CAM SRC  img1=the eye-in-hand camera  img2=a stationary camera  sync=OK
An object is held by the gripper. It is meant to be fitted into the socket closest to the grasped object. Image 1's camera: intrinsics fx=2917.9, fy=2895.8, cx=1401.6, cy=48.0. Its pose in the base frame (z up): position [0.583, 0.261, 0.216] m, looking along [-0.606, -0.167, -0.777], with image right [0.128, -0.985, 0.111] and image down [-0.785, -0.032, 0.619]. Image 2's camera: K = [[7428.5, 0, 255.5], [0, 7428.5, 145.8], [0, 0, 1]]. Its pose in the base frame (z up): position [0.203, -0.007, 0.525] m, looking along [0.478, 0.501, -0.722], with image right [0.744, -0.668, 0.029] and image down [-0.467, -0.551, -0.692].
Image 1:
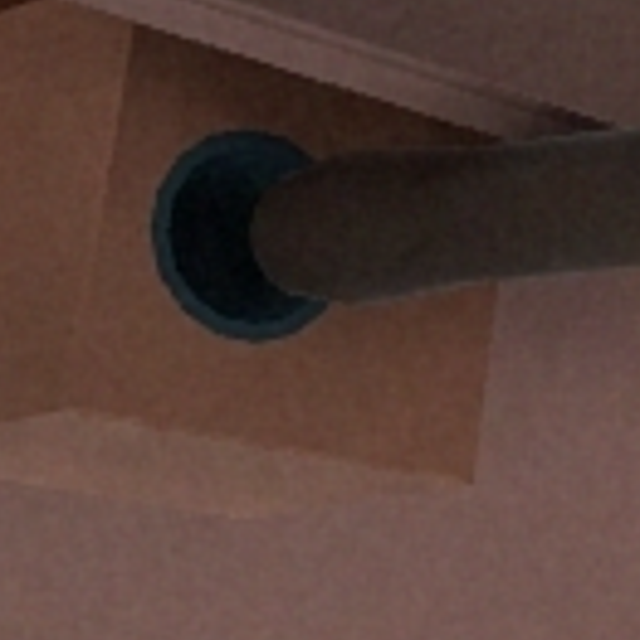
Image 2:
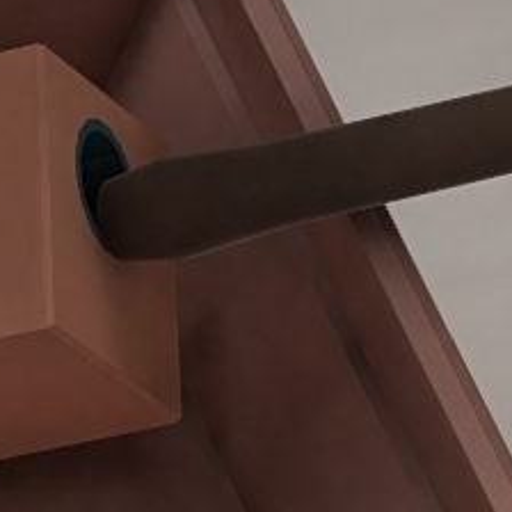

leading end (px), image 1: (308, 233)
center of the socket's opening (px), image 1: (252, 235)
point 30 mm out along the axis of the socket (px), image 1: (615, 145)
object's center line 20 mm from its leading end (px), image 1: (543, 207)
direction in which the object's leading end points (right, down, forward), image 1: [-0.80, 0.10, 0.59]
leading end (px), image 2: (117, 221)
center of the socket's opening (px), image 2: (106, 188)
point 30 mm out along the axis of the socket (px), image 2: (452, 111)
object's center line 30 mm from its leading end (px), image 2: (453, 143)
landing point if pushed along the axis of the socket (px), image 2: (111, 223)
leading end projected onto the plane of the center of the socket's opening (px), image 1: (301, 235)
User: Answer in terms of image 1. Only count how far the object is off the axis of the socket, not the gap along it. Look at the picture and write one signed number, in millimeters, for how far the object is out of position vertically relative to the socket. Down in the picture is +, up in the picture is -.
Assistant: +1 mm
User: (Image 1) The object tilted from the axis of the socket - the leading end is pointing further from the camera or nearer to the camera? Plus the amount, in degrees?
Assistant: further, 1°
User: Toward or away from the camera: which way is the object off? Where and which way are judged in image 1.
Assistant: Away from the camera
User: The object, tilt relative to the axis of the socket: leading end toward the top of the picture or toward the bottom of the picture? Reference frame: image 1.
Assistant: up
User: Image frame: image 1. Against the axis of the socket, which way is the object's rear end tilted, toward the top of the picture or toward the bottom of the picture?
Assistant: down
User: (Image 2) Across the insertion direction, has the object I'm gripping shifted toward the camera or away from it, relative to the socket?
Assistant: It has shifted toward the camera.
